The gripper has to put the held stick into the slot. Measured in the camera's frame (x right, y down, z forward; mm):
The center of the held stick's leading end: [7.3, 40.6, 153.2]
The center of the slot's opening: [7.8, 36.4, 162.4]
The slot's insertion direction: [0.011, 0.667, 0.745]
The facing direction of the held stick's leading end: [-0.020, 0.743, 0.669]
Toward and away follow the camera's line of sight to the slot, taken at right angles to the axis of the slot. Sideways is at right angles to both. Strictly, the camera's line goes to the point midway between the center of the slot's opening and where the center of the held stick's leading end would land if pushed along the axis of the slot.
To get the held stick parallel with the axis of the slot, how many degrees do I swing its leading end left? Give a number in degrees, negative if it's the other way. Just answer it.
-1
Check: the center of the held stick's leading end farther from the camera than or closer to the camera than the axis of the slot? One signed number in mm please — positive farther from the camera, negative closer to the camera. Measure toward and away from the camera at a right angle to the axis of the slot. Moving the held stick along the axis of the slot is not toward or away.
-9.3
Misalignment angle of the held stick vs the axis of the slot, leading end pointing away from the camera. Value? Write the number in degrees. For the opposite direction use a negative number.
-6
